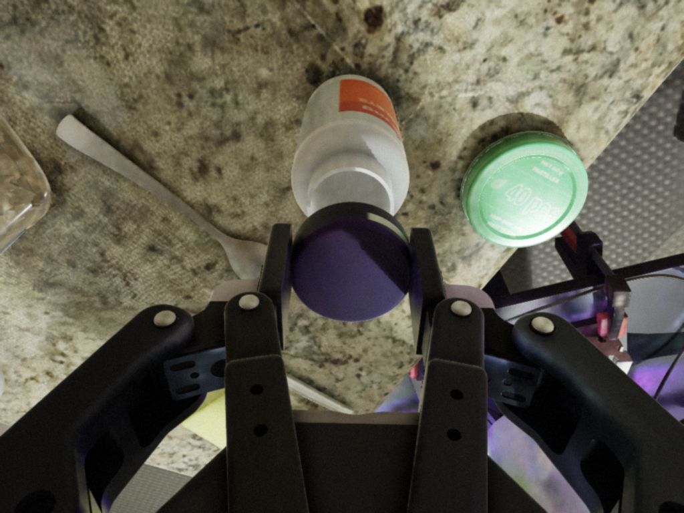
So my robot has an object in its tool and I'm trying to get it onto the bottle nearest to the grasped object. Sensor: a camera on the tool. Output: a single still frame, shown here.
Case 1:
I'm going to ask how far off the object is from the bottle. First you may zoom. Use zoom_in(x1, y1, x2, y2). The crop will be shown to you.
zoom_in(280, 130, 490, 340)
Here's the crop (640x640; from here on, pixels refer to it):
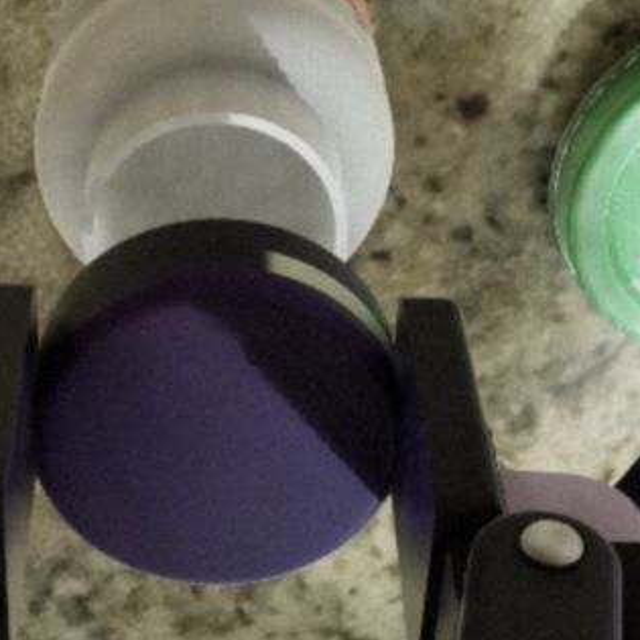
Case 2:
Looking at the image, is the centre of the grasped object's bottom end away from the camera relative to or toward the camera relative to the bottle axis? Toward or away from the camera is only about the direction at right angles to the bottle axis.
Away
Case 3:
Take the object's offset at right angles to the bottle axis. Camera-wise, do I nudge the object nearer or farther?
nearer
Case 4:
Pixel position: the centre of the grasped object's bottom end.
(216, 373)
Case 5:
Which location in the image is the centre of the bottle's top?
(214, 235)
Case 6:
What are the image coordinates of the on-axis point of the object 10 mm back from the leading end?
(217, 426)
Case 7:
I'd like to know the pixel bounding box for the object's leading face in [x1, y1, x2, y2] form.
[38, 215, 393, 511]
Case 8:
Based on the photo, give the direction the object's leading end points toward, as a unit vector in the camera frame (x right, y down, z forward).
[0.01, -0.57, 0.82]
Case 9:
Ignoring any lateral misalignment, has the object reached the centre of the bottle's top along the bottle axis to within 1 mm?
No
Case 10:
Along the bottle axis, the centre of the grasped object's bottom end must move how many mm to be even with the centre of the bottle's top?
28.4 mm
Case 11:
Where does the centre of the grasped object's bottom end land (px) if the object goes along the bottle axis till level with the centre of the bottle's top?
(215, 249)
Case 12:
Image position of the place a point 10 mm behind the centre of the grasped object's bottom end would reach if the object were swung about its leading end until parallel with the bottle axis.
(217, 426)
